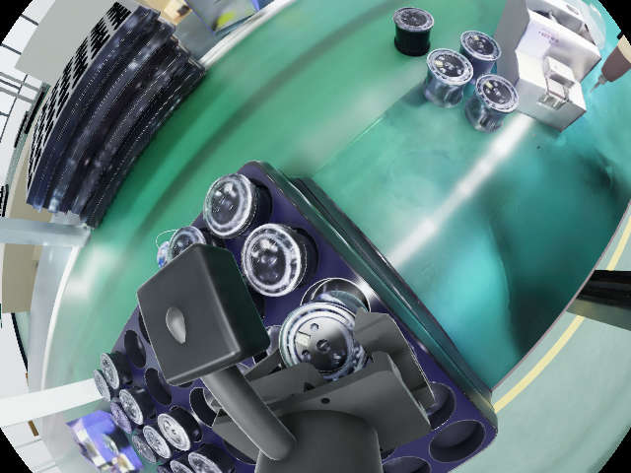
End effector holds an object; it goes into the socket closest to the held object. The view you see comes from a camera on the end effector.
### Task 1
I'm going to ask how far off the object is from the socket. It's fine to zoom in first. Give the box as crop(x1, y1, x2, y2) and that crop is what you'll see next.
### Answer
crop(230, 240, 390, 400)
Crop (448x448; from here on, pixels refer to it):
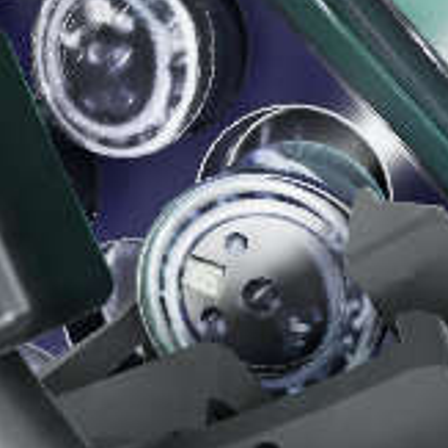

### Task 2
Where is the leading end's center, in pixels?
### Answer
[296, 234]

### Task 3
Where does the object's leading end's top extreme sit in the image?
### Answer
[297, 140]

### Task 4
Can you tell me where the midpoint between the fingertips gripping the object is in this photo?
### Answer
[261, 262]

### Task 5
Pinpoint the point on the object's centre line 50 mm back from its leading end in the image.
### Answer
[273, 274]

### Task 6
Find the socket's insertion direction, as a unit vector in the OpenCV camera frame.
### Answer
[0.25, 0.08, 0.96]

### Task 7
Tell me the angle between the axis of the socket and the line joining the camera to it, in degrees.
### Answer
16°

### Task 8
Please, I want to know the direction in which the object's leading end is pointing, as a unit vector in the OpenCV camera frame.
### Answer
[0.22, 0.09, 0.97]

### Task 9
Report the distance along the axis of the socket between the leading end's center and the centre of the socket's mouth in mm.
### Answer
Hard to tell from this far: probably 2 to 30 mm. A closer look would help.

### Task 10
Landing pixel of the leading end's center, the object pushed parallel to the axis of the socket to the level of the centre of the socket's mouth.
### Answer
[299, 229]

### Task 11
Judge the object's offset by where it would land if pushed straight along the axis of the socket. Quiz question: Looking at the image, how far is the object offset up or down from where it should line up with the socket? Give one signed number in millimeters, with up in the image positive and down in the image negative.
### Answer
-10 mm

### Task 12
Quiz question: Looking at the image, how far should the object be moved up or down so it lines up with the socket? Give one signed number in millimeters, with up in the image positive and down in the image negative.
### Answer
+10 mm

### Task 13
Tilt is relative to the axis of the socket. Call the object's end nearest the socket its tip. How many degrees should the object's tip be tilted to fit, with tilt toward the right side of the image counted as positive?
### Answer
2°

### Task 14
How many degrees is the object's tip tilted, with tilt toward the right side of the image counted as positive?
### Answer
-2°
